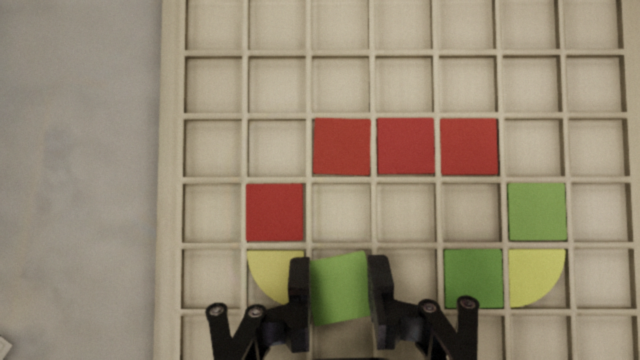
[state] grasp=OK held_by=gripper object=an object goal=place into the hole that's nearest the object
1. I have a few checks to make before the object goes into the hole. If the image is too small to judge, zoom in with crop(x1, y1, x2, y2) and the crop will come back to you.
crop(290, 240, 400, 350)
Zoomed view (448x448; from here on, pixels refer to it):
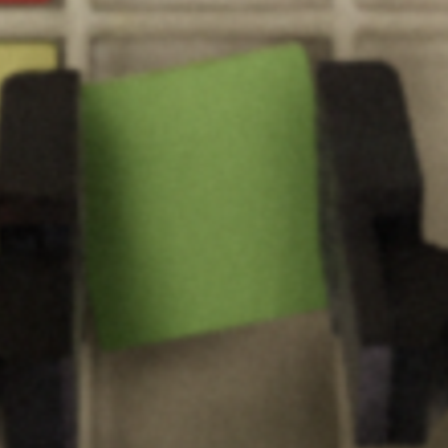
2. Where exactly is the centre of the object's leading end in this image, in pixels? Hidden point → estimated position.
(201, 191)
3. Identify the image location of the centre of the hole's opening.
(212, 158)
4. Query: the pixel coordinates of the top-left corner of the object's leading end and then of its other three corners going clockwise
(51, 90), (301, 40), (352, 292), (102, 343)
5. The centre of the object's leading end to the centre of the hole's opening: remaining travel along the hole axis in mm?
Can't tell exactly from nearly end-on: probably 3 to 24 mm. A side view would help.
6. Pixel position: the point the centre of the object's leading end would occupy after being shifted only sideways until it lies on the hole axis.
(219, 182)
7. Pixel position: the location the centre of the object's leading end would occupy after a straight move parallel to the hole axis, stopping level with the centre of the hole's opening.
(196, 166)
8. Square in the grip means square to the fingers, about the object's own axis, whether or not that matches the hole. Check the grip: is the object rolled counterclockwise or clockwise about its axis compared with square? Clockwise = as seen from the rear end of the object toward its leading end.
counterclockwise
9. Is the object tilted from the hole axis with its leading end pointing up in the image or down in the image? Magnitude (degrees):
up, 1°
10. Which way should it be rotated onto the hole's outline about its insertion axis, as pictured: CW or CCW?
CW
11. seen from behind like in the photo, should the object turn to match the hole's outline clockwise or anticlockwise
clockwise
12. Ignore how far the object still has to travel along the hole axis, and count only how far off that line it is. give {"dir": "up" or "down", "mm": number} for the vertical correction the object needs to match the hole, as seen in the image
{"dir": "up", "mm": 0.9}
